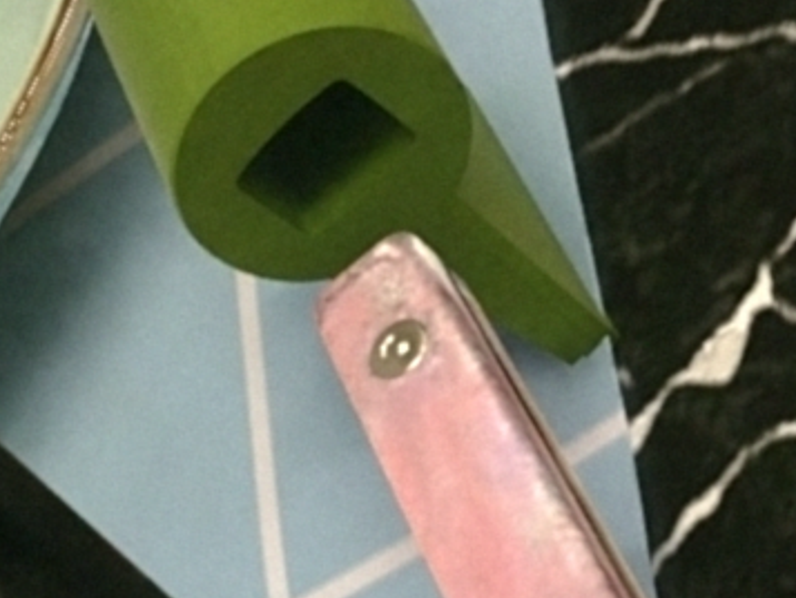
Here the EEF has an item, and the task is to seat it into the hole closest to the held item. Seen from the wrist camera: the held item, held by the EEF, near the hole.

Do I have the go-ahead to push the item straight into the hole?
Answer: Not yet. Twist the item 6 degrees counterclockwise, as seen from its tail end. Then push it straight in.
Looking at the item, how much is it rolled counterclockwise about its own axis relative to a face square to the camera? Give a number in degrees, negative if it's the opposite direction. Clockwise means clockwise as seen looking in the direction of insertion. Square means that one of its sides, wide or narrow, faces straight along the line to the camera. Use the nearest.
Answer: +16
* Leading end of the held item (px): (381, 284)
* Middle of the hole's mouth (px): (326, 159)
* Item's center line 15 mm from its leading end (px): (440, 396)
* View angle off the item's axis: 42 degrees
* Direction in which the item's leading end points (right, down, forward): [-0.40, -0.68, 0.61]
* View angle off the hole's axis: 39 degrees
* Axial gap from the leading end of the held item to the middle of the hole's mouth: 18.2 mm
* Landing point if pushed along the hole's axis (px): (318, 160)
